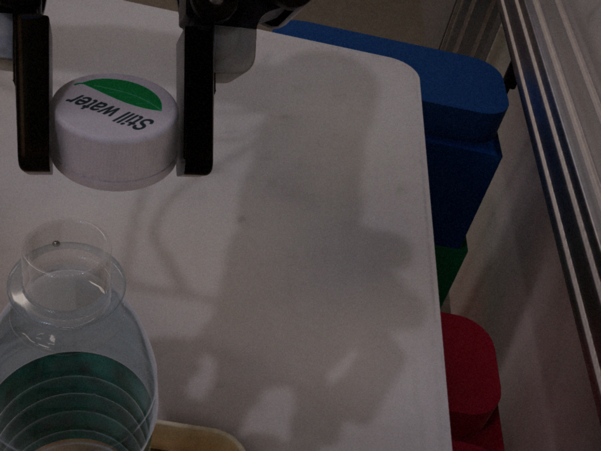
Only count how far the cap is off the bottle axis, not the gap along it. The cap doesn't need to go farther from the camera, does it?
No, it doesn't.

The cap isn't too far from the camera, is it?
Yes, it is.

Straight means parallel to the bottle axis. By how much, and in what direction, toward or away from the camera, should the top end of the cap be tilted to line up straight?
2° toward the camera

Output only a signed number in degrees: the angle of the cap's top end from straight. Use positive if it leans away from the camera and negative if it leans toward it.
2

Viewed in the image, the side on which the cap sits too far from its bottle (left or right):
Right

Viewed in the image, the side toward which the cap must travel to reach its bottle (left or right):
Left
